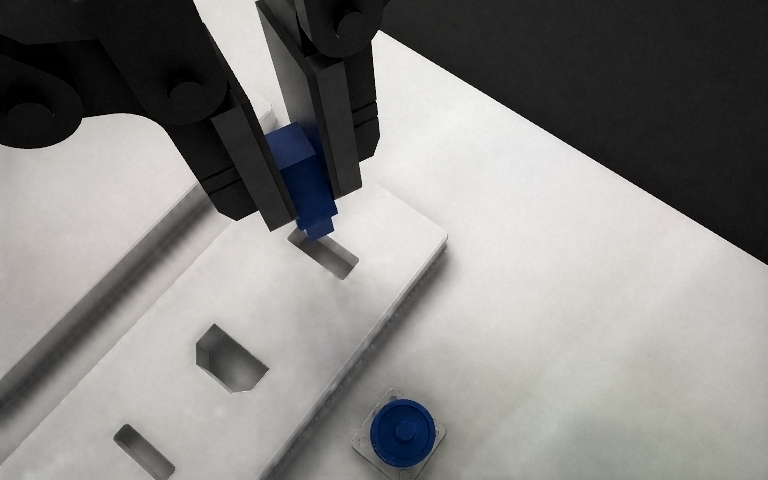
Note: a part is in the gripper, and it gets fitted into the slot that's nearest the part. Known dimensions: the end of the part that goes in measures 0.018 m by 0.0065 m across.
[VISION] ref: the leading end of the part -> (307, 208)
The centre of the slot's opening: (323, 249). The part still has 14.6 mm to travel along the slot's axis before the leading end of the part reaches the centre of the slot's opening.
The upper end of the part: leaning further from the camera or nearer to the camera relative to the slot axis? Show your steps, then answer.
If it were straight, the part would be seen about 26° from end-on
It's seen about 31° from end-on
Its upper end leans 31 - 26 = 5° further from the camera, so its bottom points nearer to the camera
So: Further
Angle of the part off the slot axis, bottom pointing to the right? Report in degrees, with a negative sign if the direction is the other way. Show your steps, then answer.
Bottom at (307, 208)
20 mm back along its center line: (292, 162)
If it were straight, that would be at (296, 167)
The difference has a component of 2.4 px to the left
At about 4.73 px/mm, that's 2.4 / 4.73 = 0.5 mm
Its upper end leans asin(0.5 / 20) = 1° that way, so its bottom points to the right
So: 1
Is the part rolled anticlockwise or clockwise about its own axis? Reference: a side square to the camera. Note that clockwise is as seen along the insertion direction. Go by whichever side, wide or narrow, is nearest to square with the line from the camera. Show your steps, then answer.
Across its bottom, its midline runs from (295, 213) to (318, 202)
Square to the camera, that would run from (294, 212) to (319, 204)
So it's rolled about 9° anticlockwise
So: Anticlockwise
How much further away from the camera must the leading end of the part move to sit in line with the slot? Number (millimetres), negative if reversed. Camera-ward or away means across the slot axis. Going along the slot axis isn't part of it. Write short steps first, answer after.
Bottom at (307, 208), slot at (323, 249)
Gap along the axis ≈ 14.6 mm
Pushed straight in, it lands at (313, 231)
Its miss has a component of 20.1 px further from the camera
Scale that way ≈ 3.42 px/mm
Offset = 20.1 / 3.42 = 5.9 mm
So: -5.9
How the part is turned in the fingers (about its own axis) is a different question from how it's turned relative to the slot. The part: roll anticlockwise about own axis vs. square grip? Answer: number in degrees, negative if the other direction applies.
-1
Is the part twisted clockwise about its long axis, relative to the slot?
Yes
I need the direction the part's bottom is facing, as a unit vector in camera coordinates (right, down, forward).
[0.03, 0.43, 0.90]
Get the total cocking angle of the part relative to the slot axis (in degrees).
5
